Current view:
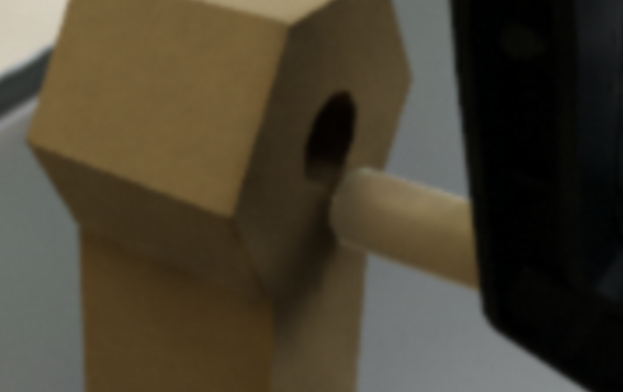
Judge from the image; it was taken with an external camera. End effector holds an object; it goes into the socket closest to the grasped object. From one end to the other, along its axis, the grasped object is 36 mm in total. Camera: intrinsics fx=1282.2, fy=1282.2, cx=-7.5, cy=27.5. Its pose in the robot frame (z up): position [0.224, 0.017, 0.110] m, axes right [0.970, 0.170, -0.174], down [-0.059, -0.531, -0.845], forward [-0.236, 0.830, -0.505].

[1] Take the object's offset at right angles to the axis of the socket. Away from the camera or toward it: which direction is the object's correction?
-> Toward the camera.

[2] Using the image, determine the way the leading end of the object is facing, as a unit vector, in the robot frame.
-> [-0.85, 0.53, -0.02]

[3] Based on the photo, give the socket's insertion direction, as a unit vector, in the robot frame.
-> [-0.85, 0.52, 0.00]

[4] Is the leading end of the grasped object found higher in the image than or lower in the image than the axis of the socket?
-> Lower

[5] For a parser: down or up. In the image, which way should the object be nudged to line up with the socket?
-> up

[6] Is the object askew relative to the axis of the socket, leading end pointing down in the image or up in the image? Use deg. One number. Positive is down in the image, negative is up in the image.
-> 0

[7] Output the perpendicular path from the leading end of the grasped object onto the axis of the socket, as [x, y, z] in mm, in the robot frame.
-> [-0.6, -0.9, 7.8]

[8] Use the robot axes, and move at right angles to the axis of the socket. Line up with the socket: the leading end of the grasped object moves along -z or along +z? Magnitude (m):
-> +z, 0.0078 m

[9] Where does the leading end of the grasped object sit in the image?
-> (345, 202)

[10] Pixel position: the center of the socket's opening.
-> (330, 140)

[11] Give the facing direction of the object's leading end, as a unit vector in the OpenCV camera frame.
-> [-0.73, -0.21, 0.65]

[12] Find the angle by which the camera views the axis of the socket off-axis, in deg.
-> 66°

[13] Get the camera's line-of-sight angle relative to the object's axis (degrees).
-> 67°

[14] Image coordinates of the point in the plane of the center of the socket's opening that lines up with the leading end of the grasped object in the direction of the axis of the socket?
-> (339, 200)

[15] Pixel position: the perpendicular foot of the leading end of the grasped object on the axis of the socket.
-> (336, 142)

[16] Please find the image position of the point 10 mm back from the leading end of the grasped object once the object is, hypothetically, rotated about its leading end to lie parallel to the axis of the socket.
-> (448, 238)
